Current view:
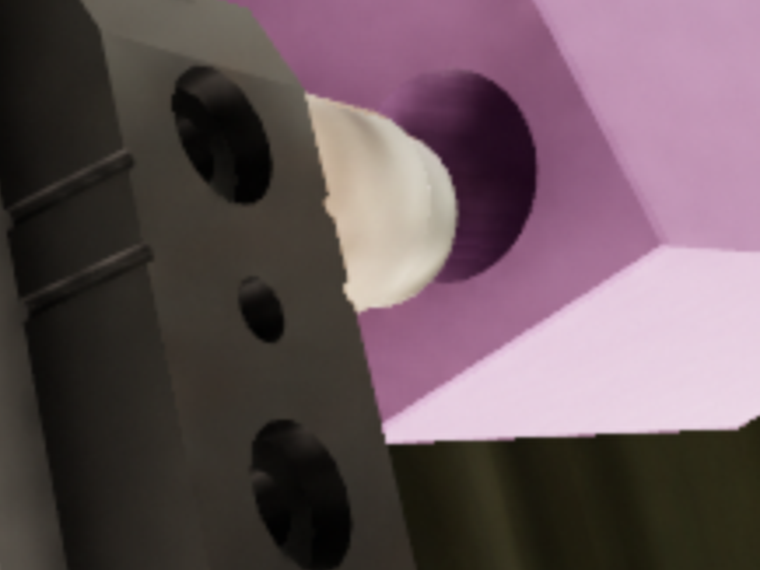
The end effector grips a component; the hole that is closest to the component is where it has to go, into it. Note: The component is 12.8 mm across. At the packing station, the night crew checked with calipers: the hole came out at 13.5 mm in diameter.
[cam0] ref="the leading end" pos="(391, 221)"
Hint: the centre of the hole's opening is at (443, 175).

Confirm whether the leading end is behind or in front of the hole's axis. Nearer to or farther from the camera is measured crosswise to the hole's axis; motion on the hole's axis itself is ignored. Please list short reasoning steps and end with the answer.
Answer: Leading end at (391, 221), hole at (443, 175)
Gap along the axis ≈ 2.2 mm
Pushed straight in, it lands at (411, 223)
Its miss has a component of 27.7 px away from the viewer
Scale that way ≈ 13.3 px/mm
Offset = 27.7 / 13.3 = 2.1 mm
Answer: behind
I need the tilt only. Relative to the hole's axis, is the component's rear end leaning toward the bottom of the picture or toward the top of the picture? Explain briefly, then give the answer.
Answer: Leading end at (391, 221)
10 mm back along its center line: (295, 201)
If it were straight, that would be at (292, 214)
The difference has a component of 13.0 px toward the top of the picture
At about 16.79 px/mm, that's 13.0 / 16.79 = 0.8 mm
Its rear end leans asin(0.8 / 10) = 5° that way, so its leading end points toward the bottom of the picture
Answer: up
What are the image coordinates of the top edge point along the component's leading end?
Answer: (402, 134)
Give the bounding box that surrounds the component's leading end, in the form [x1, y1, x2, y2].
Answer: [319, 134, 466, 309]
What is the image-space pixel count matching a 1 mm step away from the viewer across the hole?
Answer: 13.4
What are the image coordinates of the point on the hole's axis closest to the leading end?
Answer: (423, 173)
